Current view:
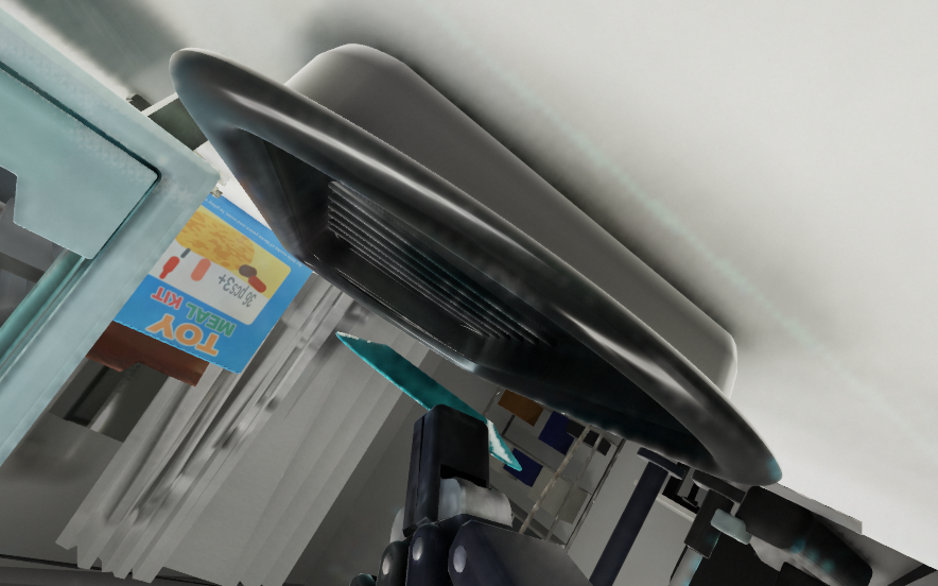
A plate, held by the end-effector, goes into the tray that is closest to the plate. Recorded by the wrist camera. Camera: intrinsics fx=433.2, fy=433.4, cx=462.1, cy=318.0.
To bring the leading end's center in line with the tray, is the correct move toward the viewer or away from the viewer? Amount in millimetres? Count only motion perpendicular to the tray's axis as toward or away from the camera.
Hard to tell from this view: probably between 16.0 mm toward and 0.0 mm. A closer look or another angle would help.
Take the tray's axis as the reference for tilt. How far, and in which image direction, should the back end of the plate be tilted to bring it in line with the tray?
5° to the right
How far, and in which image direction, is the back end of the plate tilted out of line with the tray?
5° to the left
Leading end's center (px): (439, 384)
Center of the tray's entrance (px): (417, 318)
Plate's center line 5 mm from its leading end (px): (433, 393)
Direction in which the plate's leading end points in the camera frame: [0.59, -0.79, 0.15]
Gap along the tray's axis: 18.5 mm
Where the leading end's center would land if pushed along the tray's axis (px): (461, 348)
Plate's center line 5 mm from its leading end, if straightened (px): (433, 393)
